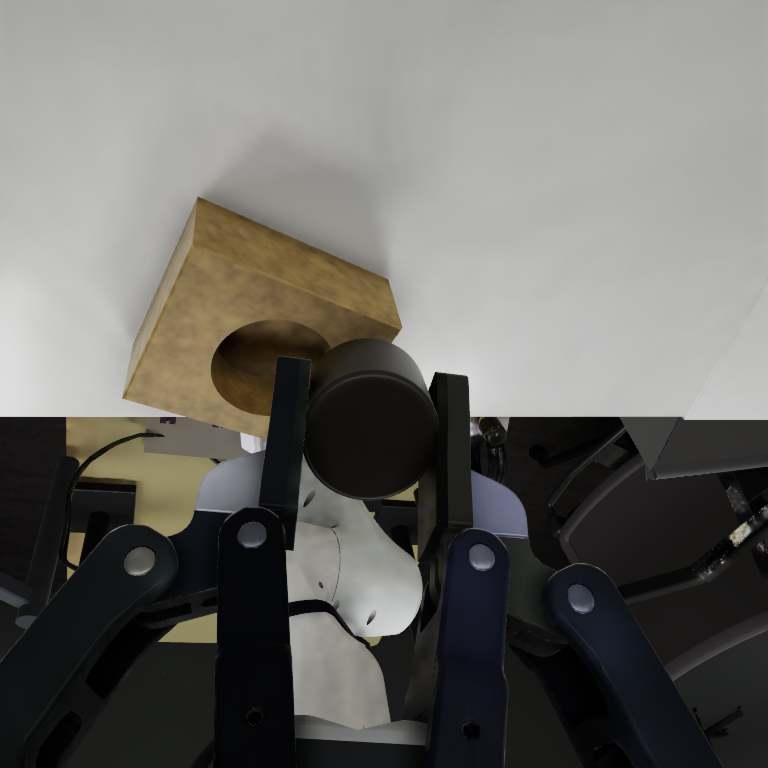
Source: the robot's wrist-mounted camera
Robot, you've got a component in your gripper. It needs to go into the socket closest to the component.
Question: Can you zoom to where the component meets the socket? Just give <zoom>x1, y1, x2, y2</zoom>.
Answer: <zoom>90, 170, 550, 630</zoom>
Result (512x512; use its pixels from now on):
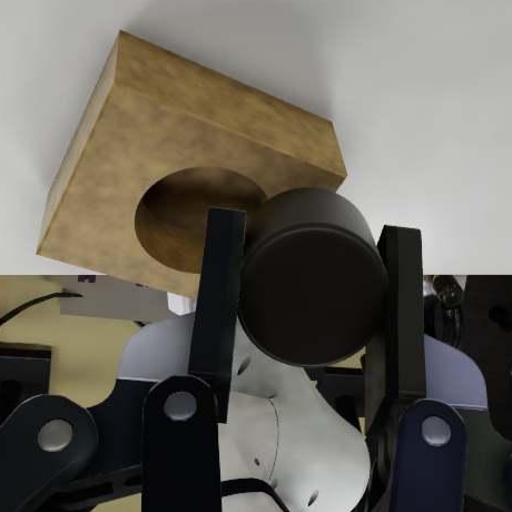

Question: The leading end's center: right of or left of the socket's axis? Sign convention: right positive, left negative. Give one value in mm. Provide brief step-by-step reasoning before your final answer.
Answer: Leading end at (306, 253), socket at (205, 223)
Gap along the axis ≈ 11.3 mm
Pushed straight in, it lands at (299, 221)
Its miss has a component of 94.5 px right
Scale that way ≈ 4.34 px/mm
Offset = 94.5 / 4.34 = 21.8 mm
So: +21.8

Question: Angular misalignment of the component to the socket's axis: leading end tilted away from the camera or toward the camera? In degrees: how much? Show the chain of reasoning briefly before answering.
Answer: Leading end at (306, 253)
20 mm back along its center line: (311, 285)
If it were straight, that would be at (319, 319)
The difference has a component of 28.4 px toward the camera
At about 3.46 px/mm, that's 28.4 / 3.46 = 8.2 mm
Its rear end leans asin(8.2 / 20) = 24° that way, so its leading end points away from the camera
So: Away, 24°

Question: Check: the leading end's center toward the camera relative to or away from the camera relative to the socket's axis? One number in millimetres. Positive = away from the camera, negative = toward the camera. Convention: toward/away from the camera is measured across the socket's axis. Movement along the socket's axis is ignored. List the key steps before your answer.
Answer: Leading end at (306, 253), socket at (205, 223)
Gap along the axis ≈ 11.3 mm
Pushed straight in, it lands at (299, 221)
Its miss has a component of 9.4 px away from the camera
Scale that way ≈ 3.32 px/mm
Offset = 9.4 / 3.32 = 2.8 mm
So: +2.8

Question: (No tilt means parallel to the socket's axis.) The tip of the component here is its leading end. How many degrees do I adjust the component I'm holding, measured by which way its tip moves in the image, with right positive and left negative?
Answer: -3°

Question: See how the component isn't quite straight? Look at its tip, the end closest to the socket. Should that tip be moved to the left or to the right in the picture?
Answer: Left

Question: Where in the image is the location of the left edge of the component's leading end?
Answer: (237, 260)

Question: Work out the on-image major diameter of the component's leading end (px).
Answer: 136 px

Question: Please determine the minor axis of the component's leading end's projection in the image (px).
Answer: 128 px

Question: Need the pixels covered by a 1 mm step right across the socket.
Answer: 4.4

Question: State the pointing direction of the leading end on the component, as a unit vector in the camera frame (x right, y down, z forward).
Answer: [-0.08, -0.29, 0.95]

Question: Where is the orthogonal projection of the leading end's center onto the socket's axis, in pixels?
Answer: (206, 256)
